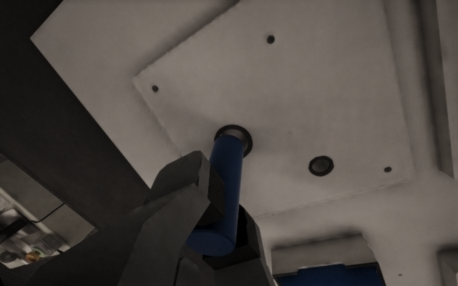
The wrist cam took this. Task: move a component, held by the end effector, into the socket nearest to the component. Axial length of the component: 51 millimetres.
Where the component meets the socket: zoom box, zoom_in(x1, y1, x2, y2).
zoom_in(140, 80, 330, 270)
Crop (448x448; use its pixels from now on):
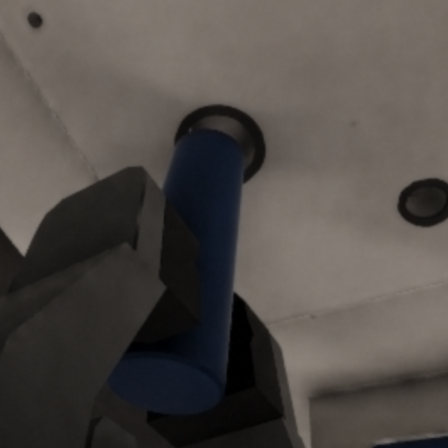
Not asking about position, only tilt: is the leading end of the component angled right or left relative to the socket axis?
Left
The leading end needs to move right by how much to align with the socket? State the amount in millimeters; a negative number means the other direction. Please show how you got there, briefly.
Leading end at (209, 157), socket at (219, 148)
Gap along the axis ≈ 5.4 mm
Pushed straight in, it lands at (212, 147)
Its miss has a component of 6.3 px left
Scale that way ≈ 4.23 px/mm
Offset = 6.3 / 4.23 = 1.5 mm
=> +1.5
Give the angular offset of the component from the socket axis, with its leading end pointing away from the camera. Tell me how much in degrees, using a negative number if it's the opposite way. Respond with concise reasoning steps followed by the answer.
If it were straight, the component would be seen about 28° from end-on
It's seen about 37° from end-on
Its back end leans 37 - 28 = 9° farther from the camera, so its leading end points closer to the camera
=> -9
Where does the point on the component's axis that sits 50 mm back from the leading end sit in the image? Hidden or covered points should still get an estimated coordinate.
(163, 384)
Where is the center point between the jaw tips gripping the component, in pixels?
(175, 269)
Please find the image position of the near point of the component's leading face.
(219, 129)
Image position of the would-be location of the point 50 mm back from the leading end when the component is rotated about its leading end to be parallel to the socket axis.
(139, 340)
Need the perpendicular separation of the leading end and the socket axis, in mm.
1.5 mm
